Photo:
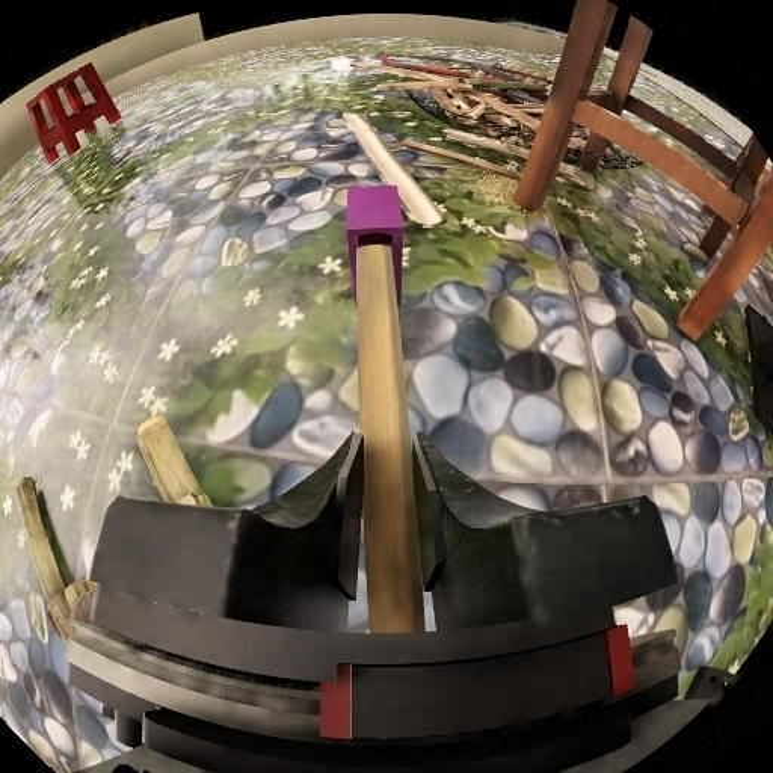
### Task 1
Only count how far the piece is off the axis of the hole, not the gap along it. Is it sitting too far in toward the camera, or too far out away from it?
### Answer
Too far in toward the camera
